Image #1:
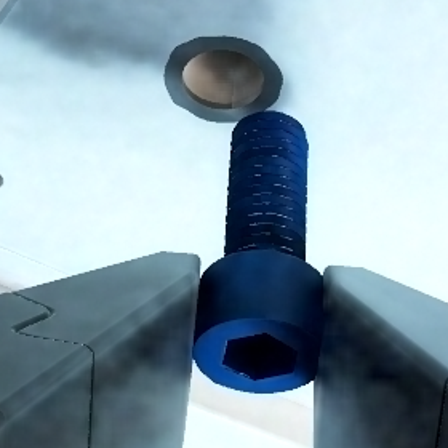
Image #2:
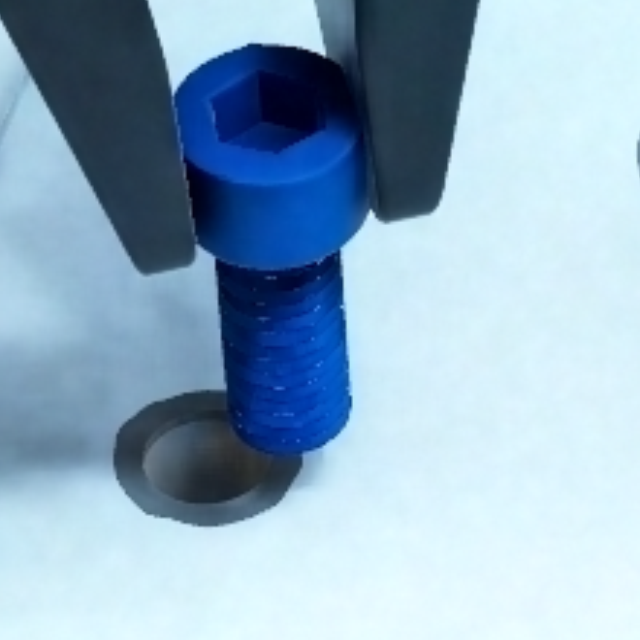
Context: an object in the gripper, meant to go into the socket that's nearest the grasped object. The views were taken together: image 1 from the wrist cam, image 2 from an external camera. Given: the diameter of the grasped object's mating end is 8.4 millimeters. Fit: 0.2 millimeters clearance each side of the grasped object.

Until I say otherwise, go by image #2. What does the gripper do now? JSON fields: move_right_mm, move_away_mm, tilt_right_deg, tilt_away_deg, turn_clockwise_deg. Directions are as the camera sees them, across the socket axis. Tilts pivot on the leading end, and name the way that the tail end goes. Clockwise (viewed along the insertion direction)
{"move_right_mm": -5.8, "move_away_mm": 1.8, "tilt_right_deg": 0, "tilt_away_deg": 3, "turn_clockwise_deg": 0}
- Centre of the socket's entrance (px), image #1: (223,80)
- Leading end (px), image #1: (270,136)
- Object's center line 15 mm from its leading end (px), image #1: (264,248)
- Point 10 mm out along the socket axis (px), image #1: (218,146)
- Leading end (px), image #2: (290,414)
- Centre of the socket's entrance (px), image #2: (207,457)
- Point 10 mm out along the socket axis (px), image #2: (198,352)
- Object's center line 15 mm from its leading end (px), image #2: (278,261)
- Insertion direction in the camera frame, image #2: [0.06, 0.67, 0.74]
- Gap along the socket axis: 5.3 mm
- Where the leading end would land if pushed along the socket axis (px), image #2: (294,469)
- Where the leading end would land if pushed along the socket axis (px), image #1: (271,102)
